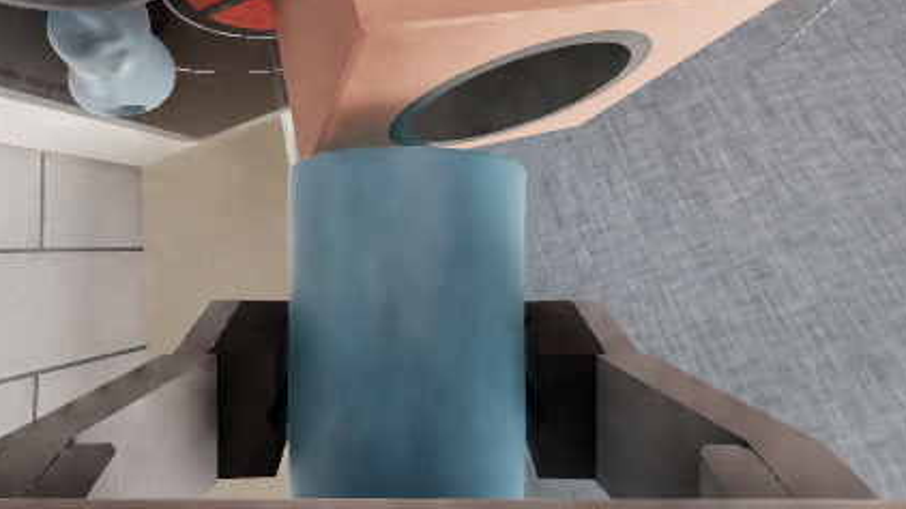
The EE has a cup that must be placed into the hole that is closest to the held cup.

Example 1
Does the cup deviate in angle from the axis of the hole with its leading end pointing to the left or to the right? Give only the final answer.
right
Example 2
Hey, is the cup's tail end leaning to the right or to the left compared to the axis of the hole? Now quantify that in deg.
left, 15.2°
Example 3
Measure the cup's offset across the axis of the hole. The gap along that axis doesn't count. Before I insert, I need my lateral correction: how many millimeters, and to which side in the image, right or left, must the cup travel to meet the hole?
24.3 mm, right
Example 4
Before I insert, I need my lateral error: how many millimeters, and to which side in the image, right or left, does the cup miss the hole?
24.3 mm, left
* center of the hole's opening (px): [517, 99]
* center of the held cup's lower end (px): [406, 174]
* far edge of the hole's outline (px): [515, 126]
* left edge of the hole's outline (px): [409, 134]
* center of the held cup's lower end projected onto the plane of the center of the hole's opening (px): [395, 134]
